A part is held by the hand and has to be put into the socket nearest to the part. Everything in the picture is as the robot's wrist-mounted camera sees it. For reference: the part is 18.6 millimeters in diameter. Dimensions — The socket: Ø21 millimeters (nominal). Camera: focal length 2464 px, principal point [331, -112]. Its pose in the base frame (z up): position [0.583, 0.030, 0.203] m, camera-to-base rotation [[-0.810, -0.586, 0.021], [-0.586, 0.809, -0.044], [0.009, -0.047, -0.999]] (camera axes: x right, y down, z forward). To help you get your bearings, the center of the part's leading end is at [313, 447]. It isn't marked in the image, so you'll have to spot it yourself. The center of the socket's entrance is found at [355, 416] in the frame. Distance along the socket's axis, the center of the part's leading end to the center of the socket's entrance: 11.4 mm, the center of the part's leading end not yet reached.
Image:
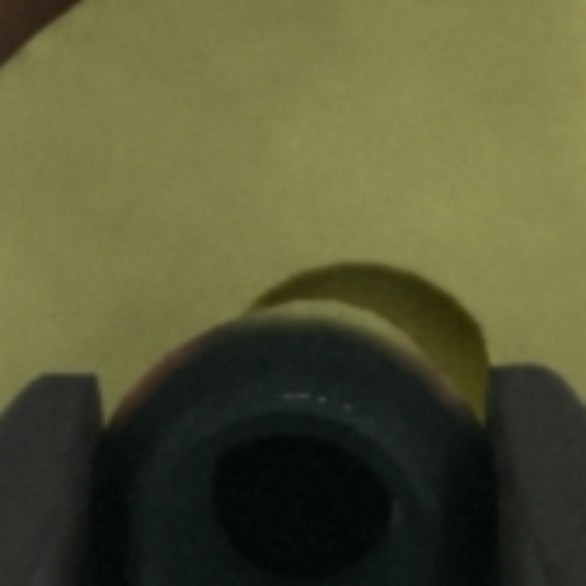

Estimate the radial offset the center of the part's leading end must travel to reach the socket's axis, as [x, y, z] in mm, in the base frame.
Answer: [-2.3, -1.8, 0.0]
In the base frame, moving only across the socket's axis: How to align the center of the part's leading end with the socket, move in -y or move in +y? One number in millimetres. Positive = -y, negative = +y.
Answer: 1.8
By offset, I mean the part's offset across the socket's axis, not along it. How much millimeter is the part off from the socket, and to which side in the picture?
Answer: 3.0 mm to the left
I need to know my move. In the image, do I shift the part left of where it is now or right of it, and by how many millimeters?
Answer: Right of it, 3.0 mm
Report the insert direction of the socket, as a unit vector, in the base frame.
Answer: [0.00, 0.00, -1.00]
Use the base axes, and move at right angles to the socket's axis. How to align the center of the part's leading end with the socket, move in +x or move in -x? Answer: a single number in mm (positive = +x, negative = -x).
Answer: -2.3
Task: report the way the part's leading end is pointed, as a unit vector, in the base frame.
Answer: [-0.08, 0.08, -0.99]
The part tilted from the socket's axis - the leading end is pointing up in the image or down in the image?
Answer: down
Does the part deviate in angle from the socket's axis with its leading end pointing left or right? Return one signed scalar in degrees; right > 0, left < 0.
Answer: 1
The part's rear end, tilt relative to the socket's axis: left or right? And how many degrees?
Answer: 1 degree left
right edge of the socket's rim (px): [509, 415]
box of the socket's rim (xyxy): [202, 262, 508, 570]
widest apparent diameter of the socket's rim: 310 px
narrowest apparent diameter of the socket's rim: 305 px
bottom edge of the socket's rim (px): [355, 571]
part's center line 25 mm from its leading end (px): [305, 479]
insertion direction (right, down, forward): [-0.01, 0.05, 1.00]
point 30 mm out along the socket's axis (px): [365, 504]
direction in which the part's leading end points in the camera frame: [0.01, 0.16, 0.99]
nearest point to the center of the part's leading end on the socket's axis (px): [359, 445]
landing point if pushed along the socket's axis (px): [312, 417]
